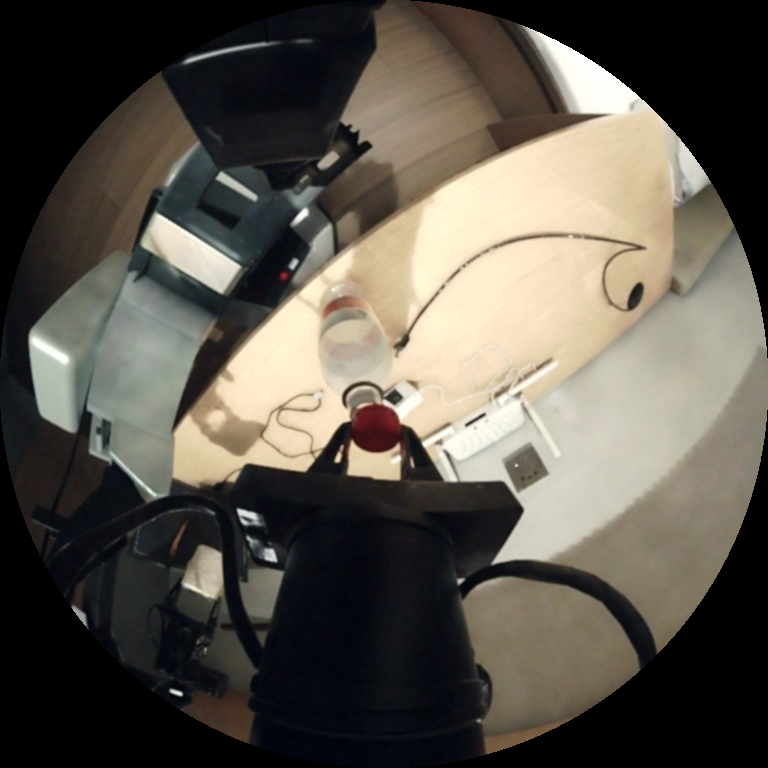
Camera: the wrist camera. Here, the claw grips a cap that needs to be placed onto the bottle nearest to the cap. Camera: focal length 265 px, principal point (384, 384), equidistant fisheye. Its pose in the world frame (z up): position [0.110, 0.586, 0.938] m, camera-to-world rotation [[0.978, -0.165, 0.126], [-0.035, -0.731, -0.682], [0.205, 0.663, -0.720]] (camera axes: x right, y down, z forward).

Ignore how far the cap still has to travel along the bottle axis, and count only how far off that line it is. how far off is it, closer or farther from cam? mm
closer, 10.4 mm
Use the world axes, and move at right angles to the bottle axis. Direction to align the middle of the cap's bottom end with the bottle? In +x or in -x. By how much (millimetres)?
-x, 5.0 mm
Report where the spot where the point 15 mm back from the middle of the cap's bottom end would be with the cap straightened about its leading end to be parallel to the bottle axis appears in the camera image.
(381, 438)
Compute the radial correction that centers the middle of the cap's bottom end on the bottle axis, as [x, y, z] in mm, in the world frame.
[-5.0, -10.8, 0.0]
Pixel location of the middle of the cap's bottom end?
(376, 420)
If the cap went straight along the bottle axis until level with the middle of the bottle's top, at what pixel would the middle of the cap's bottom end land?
(372, 402)
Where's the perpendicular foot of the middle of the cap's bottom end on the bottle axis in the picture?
(370, 431)
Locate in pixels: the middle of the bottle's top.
(366, 413)
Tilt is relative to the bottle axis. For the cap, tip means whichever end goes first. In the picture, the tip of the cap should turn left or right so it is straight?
left
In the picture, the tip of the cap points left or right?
right
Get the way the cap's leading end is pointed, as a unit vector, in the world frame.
[0.22, -0.04, -0.98]
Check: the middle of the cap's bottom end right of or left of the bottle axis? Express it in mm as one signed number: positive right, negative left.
5.8
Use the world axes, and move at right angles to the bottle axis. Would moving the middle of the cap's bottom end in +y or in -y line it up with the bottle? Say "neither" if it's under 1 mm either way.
-y
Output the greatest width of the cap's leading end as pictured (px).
47 px
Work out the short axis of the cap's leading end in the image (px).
31 px
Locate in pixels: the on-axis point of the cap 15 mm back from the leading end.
(375, 438)
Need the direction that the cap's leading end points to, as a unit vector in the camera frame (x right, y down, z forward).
[0.01, -0.65, 0.76]
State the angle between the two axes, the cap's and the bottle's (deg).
13°
